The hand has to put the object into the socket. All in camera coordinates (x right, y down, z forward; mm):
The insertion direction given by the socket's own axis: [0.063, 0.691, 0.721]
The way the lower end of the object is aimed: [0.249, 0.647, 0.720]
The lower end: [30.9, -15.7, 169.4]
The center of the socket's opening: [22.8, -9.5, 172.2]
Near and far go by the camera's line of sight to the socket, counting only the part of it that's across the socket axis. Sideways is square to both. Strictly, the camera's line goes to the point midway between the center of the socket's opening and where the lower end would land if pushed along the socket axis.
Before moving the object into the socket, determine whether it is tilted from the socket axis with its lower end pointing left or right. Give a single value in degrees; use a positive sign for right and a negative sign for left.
10

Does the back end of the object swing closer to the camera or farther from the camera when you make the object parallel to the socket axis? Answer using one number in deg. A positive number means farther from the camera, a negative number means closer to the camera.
3

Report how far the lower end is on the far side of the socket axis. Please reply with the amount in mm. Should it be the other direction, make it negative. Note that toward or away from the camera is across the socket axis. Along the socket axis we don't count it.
3.8

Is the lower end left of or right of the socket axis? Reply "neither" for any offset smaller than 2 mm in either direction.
right
